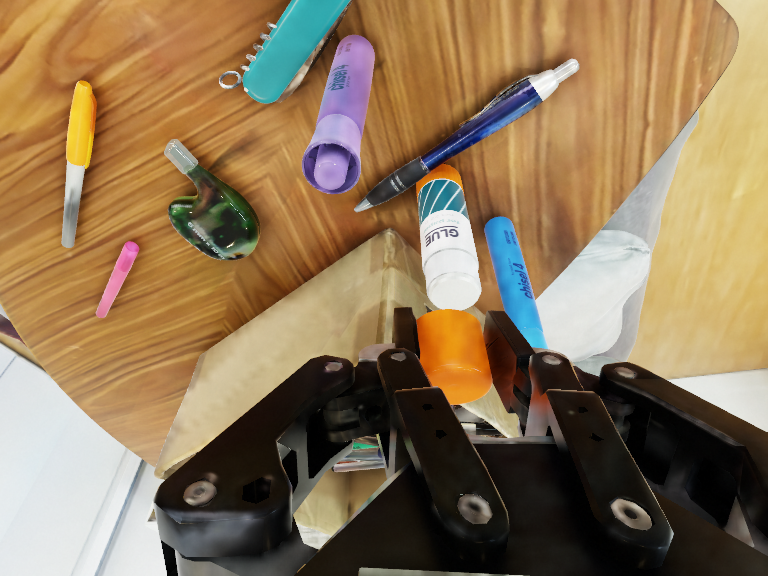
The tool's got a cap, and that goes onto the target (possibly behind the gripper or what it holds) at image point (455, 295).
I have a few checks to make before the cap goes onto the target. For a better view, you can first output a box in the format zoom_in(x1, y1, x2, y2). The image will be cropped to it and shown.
zoom_in(270, 250, 520, 500)
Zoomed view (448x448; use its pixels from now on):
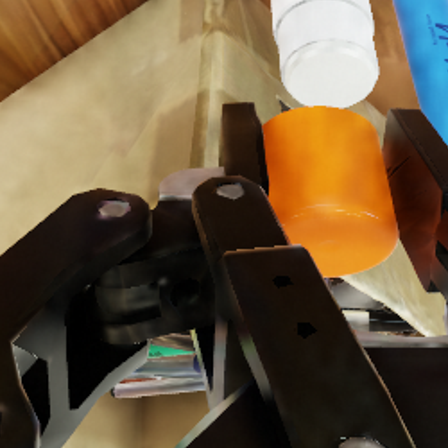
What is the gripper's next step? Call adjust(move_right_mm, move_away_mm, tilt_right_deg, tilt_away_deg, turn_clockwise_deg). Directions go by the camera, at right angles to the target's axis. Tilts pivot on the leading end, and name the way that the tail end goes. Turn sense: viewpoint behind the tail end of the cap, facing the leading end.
adjust(5.5, 10.4, -1, -3, 0)
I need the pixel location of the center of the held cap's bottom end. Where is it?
(314, 144)
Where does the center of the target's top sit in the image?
(331, 82)
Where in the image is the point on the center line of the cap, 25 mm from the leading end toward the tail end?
(326, 246)
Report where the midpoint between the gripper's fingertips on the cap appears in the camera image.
(314, 146)
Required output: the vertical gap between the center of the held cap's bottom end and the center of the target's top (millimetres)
29 mm
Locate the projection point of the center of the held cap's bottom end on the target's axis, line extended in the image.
(343, 171)
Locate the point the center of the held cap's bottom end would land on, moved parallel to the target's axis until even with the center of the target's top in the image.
(305, 55)
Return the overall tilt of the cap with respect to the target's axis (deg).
3°
